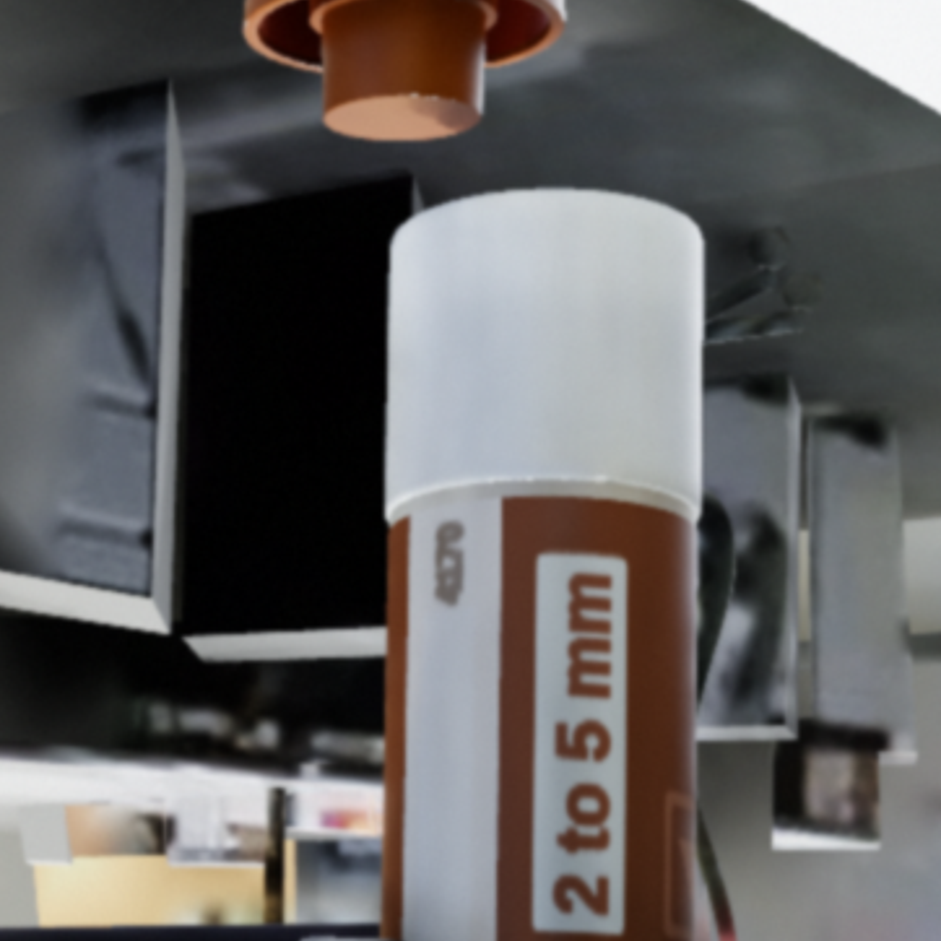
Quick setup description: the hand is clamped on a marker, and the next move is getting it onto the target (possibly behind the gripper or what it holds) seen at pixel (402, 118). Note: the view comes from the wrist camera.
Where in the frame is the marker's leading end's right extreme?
[702, 239]
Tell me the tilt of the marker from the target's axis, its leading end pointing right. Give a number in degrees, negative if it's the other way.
0.5
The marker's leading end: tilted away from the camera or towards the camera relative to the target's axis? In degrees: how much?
Away, 5.5 degrees
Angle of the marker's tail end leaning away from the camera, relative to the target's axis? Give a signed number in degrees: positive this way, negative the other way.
-5.5
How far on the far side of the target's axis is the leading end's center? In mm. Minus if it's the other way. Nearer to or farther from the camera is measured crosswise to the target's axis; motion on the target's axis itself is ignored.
-0.2
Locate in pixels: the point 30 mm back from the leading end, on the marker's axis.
[538, 751]
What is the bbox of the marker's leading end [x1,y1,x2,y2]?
[390, 185, 701, 290]
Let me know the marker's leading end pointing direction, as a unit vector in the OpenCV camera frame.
[0.03, -0.99, 0.14]
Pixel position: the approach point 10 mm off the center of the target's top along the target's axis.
[400, 288]
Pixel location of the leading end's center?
[545, 240]
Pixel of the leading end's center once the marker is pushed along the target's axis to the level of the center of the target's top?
[546, 114]
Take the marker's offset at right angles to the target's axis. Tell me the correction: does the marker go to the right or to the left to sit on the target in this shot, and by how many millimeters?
To the left, 8.3 millimeters
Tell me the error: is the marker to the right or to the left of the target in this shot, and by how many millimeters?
To the right, 8.3 millimeters
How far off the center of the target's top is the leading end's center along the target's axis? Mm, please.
7.4 mm
